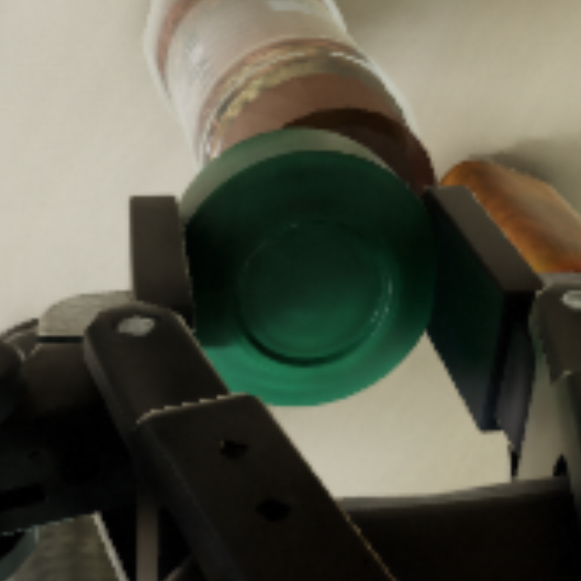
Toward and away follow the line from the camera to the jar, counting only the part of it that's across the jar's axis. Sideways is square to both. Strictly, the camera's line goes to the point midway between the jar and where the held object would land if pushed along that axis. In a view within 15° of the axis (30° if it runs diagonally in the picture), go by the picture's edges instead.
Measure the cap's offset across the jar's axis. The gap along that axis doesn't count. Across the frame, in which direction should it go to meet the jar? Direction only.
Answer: right
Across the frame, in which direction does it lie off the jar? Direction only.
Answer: left
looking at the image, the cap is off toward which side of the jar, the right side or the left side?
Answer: the left side
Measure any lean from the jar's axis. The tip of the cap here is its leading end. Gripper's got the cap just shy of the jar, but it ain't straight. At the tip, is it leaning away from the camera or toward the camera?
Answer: Away
